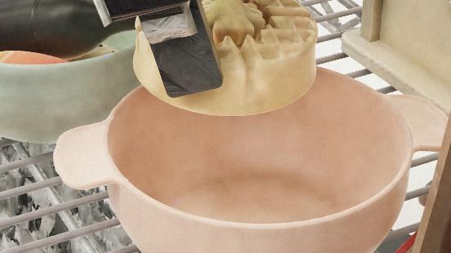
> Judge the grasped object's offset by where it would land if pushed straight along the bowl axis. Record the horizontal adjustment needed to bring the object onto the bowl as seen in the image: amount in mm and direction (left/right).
13.2 mm right
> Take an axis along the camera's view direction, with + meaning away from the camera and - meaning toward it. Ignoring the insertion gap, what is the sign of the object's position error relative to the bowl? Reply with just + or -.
+
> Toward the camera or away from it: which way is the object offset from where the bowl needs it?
Away
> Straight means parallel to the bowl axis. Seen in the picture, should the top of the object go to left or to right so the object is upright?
left
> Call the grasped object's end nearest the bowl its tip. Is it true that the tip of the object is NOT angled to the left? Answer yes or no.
no
